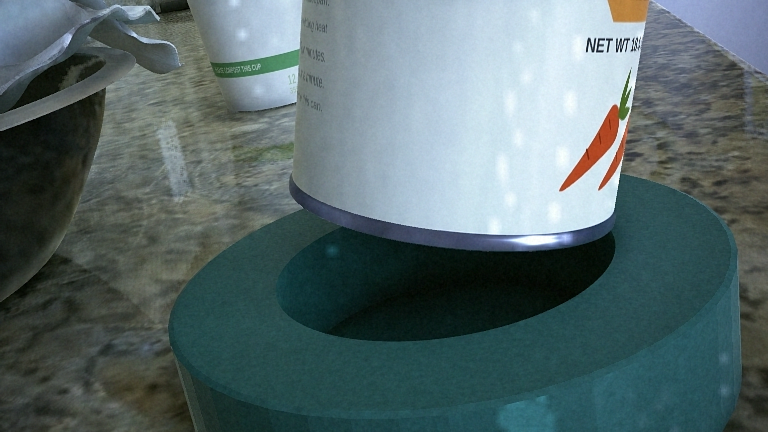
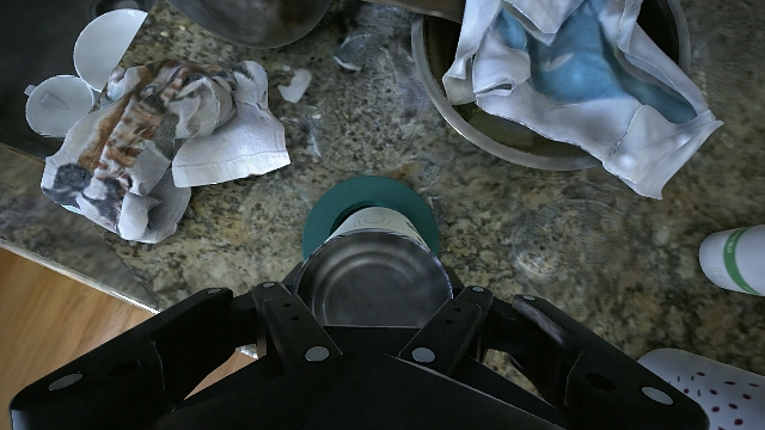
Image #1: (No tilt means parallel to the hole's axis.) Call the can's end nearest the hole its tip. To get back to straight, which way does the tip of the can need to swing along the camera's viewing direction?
Away from the camera

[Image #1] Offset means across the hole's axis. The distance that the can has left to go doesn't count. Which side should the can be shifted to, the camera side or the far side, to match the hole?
The camera side, 7.8 mm.

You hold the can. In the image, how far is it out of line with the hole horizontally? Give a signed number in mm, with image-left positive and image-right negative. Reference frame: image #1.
-4.1 mm

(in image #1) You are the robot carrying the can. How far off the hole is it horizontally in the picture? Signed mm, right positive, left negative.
+4.1 mm

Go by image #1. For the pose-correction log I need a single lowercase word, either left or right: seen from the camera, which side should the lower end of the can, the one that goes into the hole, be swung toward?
right

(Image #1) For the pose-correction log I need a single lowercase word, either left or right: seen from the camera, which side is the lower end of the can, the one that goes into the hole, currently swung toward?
left

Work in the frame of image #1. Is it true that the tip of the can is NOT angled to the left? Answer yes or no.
no
